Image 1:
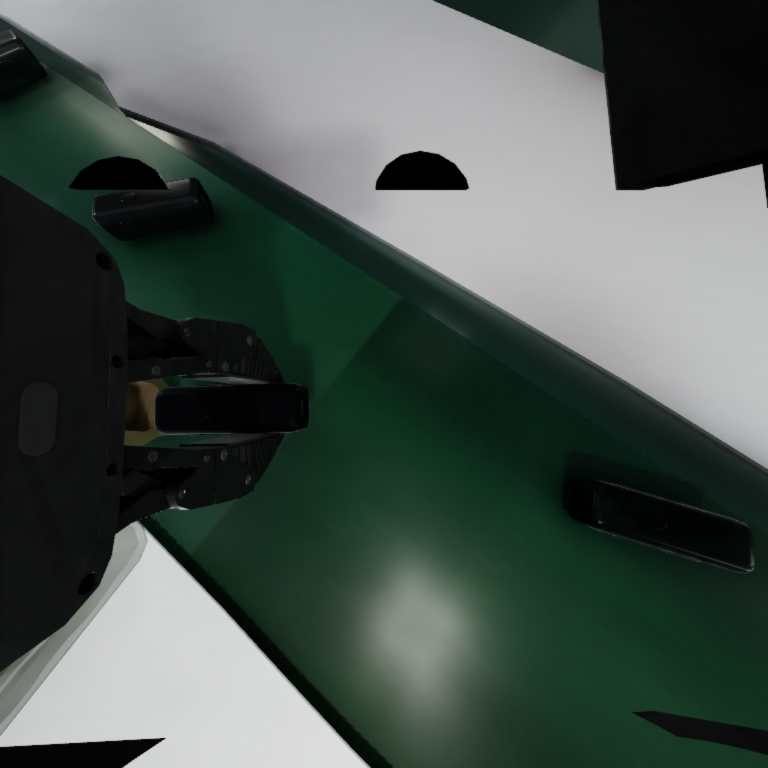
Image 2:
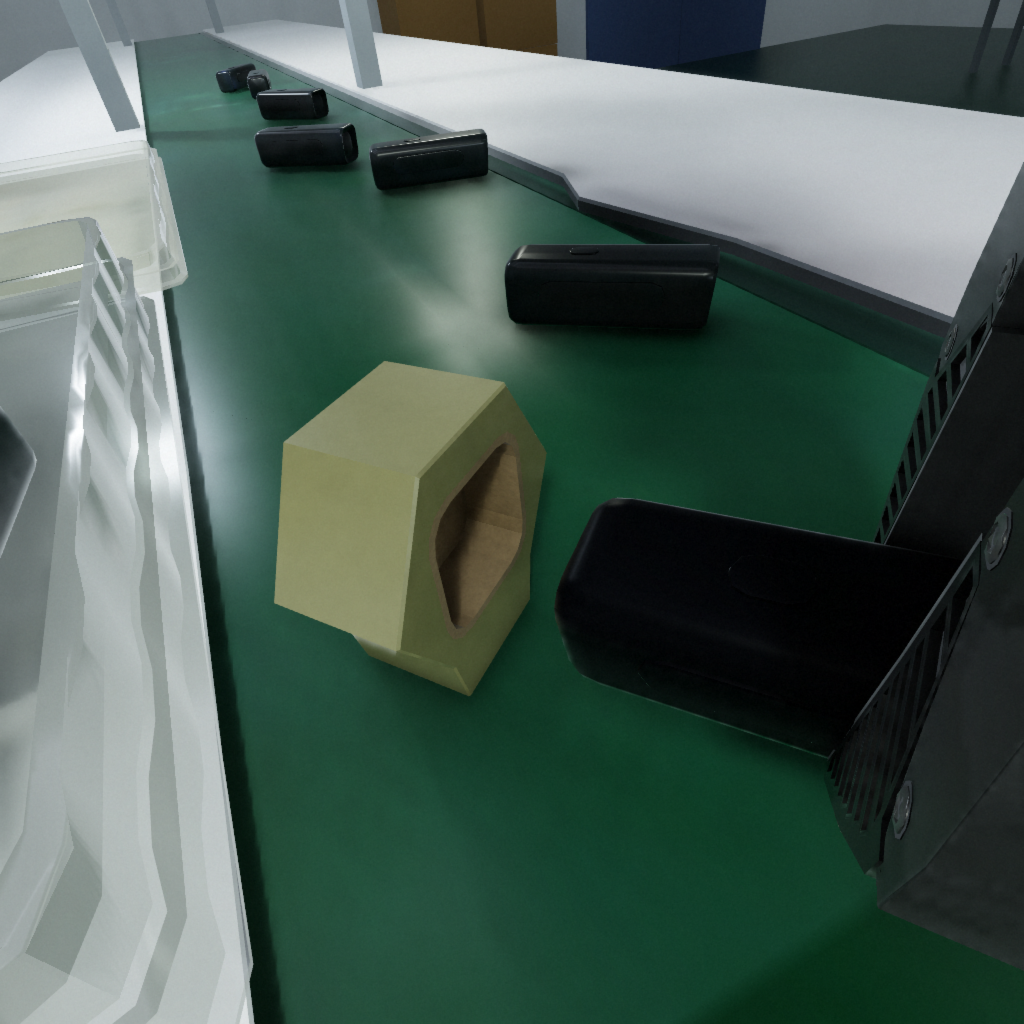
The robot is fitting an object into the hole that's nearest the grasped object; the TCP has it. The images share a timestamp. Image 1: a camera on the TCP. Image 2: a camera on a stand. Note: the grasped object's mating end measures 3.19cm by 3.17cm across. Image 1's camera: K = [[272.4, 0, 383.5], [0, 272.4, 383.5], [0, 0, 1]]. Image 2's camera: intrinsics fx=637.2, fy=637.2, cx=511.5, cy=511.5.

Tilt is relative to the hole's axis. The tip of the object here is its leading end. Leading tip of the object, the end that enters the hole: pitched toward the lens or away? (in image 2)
Away

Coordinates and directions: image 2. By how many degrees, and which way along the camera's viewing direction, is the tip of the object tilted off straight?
3° away from the camera

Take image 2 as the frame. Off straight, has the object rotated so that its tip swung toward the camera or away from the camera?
Away from the camera

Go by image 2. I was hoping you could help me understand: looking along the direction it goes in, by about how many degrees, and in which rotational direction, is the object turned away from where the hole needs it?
10° counterclockwise

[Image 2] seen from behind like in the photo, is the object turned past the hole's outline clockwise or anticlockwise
anticlockwise

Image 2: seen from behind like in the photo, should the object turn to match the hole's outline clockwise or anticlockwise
clockwise

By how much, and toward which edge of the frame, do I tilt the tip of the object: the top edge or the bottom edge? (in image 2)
2° toward the top edge

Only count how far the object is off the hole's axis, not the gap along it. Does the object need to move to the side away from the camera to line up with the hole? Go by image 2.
Yes

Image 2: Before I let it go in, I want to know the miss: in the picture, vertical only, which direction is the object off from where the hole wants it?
Down

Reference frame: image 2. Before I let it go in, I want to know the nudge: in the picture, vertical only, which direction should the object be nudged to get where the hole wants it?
Up

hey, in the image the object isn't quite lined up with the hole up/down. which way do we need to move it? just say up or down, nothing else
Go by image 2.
up
